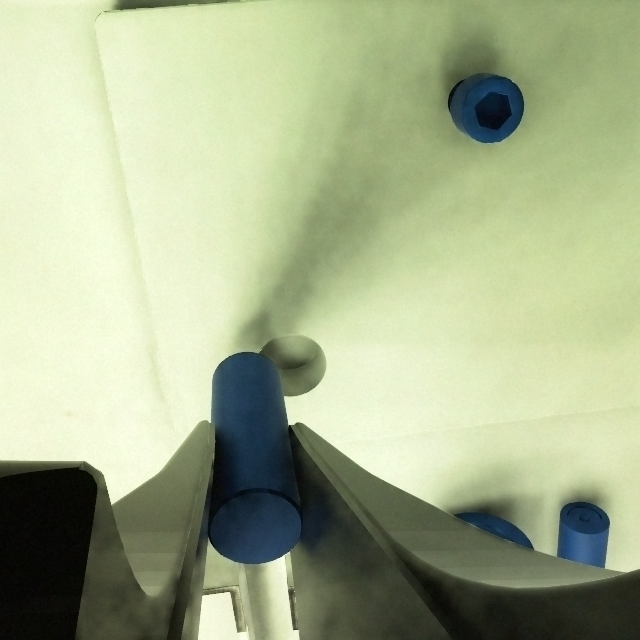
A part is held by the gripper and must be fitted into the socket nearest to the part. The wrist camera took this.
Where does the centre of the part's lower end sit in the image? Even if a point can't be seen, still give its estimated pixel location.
(246, 381)

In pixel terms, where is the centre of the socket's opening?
(291, 366)

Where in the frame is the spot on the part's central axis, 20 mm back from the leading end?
(249, 429)

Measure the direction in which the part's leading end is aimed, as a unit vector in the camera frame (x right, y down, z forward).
[-0.13, -0.40, 0.91]

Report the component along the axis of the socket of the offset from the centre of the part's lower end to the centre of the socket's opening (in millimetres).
10.1

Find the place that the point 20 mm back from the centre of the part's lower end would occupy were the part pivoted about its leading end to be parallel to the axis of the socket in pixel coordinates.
(247, 431)

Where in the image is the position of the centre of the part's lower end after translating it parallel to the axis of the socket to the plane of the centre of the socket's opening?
(246, 360)

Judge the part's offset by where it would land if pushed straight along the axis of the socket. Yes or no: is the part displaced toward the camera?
Yes

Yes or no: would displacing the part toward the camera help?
No

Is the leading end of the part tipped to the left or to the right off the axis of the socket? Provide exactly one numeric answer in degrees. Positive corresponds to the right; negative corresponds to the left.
-1

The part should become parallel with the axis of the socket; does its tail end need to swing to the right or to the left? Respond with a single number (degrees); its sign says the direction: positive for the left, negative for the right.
1

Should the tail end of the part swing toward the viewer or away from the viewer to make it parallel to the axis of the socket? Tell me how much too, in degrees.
1 deg away

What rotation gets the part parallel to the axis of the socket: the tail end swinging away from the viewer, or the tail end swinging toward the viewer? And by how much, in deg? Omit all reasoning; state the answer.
1 deg away
